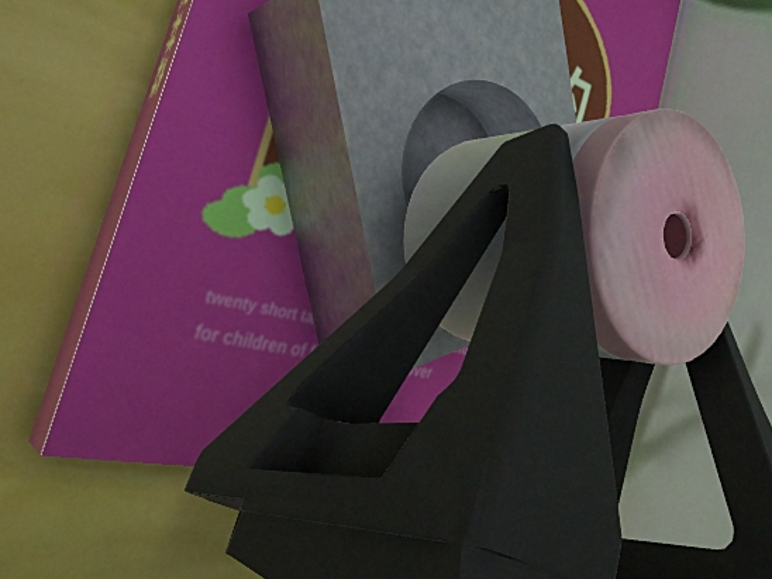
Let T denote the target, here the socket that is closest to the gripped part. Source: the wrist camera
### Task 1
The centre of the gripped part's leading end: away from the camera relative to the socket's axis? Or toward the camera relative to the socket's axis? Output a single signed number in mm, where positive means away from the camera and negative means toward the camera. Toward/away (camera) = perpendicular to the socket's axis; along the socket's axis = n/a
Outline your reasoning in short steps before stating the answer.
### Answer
Leading end at (485, 240), socket at (483, 174)
Gap along the axis ≈ 12.8 mm
Pushed straight in, it lands at (455, 238)
Its miss has a component of 27.2 px toward the camera
Scale that way ≈ 3.13 px/mm
Offset = 27.2 / 3.13 = 8.7 mm
So: -8.7

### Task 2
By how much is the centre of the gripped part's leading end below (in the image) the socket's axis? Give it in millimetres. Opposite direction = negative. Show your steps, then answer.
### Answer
Leading end at (485, 240), socket at (483, 174)
Gap along the axis ≈ 12.8 mm
Pushed straight in, it lands at (455, 238)
Its miss has a component of 64.2 px down in the image
Scale that way ≈ 3.85 px/mm
Offset = 64.2 / 3.85 = 16.7 mm
So: 16.7

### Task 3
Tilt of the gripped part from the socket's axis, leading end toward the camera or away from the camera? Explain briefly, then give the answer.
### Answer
If it were straight, the gripped part would be seen about 37° from end-on
It's seen about 40° from end-on
Its rear end leans 40 - 37 = 3° away from the camera, so its leading end points toward the camera
So: toward

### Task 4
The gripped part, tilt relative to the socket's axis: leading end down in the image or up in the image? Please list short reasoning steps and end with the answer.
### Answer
Leading end at (485, 240)
50 mm back along its center line: (654, 236)
If it were straight, that would be at (647, 252)
The difference has a component of 16.1 px up in the image
At about 5.33 px/mm, that's 16.1 / 5.33 = 3.0 mm
Its rear end leans asin(3.0 / 50) = 3° that way, so its leading end points down in the image
So: down

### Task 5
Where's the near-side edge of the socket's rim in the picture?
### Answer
(401, 170)

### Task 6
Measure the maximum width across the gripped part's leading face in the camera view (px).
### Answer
201 px

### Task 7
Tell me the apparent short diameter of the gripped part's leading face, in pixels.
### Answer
155 px

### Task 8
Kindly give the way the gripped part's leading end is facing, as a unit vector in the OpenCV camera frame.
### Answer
[-0.66, 0.04, 0.75]

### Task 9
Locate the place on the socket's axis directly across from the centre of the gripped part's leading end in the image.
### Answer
(514, 172)
